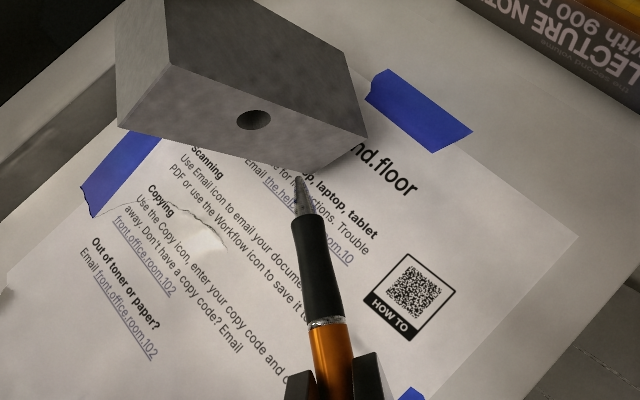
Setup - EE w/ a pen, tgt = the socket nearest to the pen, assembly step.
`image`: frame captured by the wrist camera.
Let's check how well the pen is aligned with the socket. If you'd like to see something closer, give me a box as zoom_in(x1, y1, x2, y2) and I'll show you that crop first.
zoom_in(130, 0, 440, 310)
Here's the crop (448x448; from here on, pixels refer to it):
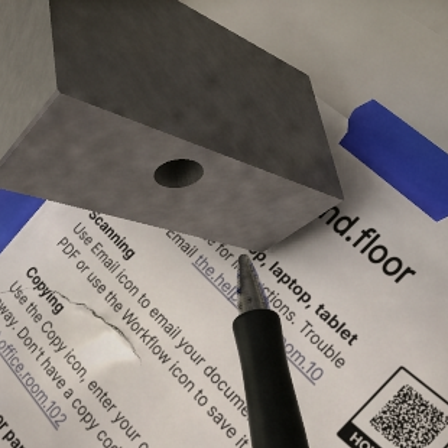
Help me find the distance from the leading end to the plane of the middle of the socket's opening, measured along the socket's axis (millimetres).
33.7
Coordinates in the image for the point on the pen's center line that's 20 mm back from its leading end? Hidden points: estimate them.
(257, 326)
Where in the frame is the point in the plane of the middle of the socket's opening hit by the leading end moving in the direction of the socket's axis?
(220, 147)
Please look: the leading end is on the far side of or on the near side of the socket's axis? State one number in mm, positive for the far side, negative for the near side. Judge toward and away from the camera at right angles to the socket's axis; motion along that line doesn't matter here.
-9.0
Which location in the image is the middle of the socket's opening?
(178, 174)
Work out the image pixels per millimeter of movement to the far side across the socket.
2.0
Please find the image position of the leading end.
(243, 256)
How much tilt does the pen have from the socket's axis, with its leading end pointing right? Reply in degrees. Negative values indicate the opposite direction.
1.0
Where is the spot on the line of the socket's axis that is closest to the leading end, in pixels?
(197, 279)
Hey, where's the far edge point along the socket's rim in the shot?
(182, 187)
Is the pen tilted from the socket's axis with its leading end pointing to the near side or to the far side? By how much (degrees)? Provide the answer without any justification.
6.2° to the far side
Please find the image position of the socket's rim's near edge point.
(175, 159)
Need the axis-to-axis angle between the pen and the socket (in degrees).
6.3
